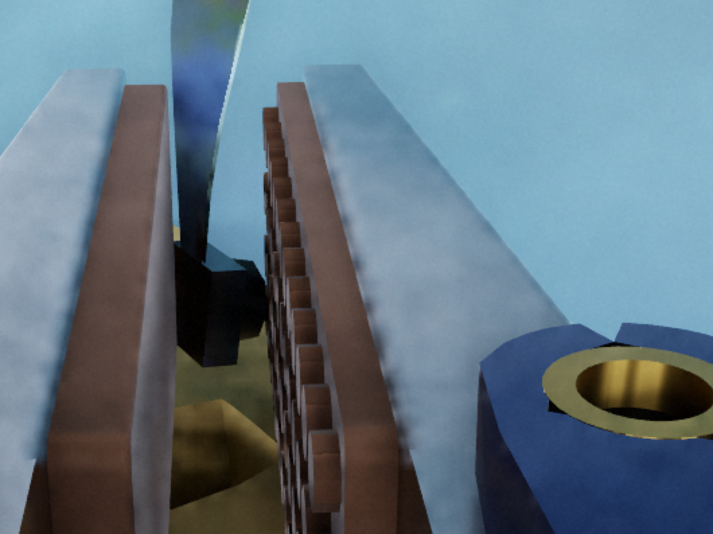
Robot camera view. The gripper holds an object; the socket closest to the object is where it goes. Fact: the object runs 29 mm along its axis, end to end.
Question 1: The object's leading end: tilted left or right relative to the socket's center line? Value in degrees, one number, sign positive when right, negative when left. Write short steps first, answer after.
Leading end at [213, 348]
20 mm back along its center line: [234, 88]
If it were straight, that would be at [183, 93]
The difference has a component of 52.3 px right
At about 14.18 px/mm, that's 52.3 / 14.18 = 3.7 mm
Its tail end leans asin(3.7 / 20) = 11° that way, so its leading end points left
Answer: -11
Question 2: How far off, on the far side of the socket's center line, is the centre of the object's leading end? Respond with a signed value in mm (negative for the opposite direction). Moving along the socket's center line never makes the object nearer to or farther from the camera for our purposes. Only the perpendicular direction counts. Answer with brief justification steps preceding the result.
Leading end at [213, 348], socket at [185, 450]
Gap along the axis ≈ 4.5 mm
Pushed straight in, it lands at [219, 399]
Its miss has a component of 45.9 px away from the camera
Scale that way ≈ 6.5 px/mm
Offset = 45.9 / 6.5 = 7.1 mm
Answer: 7.1
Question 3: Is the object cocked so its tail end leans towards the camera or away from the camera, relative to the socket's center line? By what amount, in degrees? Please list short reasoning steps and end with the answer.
If it were straight, the object would be seen about 64° from end-on
It's seen about 68° from end-on
Its tail end leans 68 - 64 = 4° away from the camera, so its leading end points towards the camera
Answer: Away, 4°
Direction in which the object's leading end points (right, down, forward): [-0.09, 0.93, 0.36]
